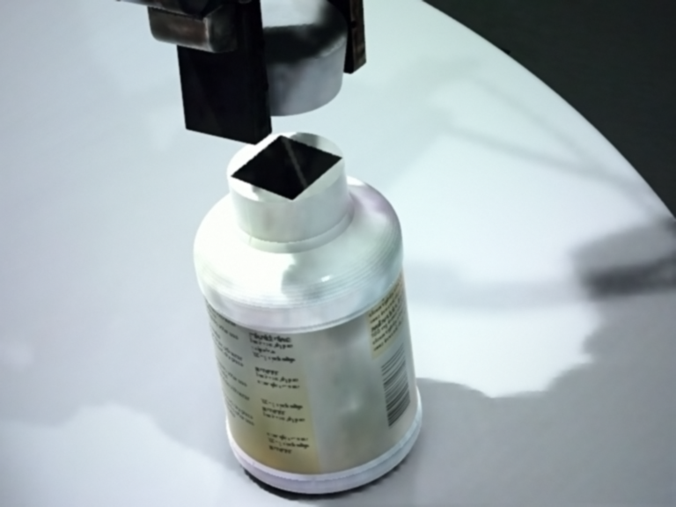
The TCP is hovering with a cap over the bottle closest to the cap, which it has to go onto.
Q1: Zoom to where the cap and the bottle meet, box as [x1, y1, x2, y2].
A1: [120, 0, 430, 310]
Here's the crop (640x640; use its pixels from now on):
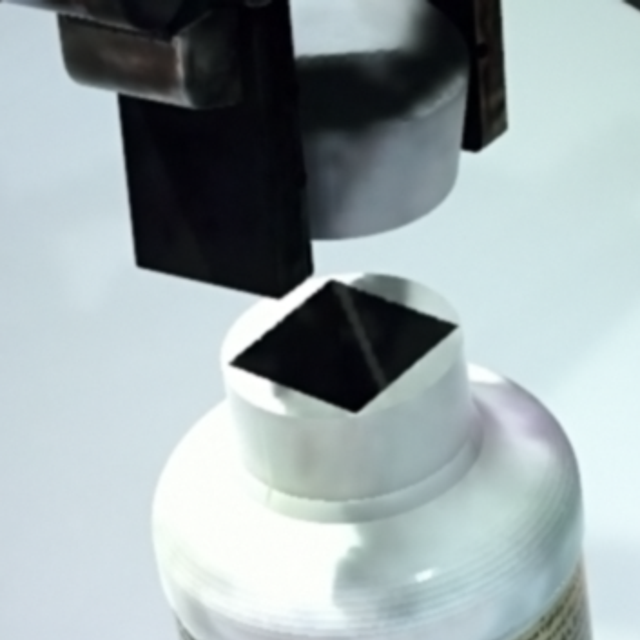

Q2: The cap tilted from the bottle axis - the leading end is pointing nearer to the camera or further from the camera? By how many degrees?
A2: Nearer, 0.8 degrees

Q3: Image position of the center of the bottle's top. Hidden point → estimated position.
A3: (341, 344)

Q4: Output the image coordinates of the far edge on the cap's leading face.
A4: (285, 70)

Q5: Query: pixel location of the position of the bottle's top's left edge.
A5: (219, 362)

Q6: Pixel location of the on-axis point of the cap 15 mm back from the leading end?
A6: (307, 45)

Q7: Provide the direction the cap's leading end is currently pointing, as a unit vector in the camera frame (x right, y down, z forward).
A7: [-0.09, 0.80, 0.59]

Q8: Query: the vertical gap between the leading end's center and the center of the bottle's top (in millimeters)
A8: 29.0 mm

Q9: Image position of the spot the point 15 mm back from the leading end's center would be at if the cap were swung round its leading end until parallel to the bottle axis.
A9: (282, 48)

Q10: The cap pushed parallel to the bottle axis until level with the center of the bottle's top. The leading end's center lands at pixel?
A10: (328, 345)
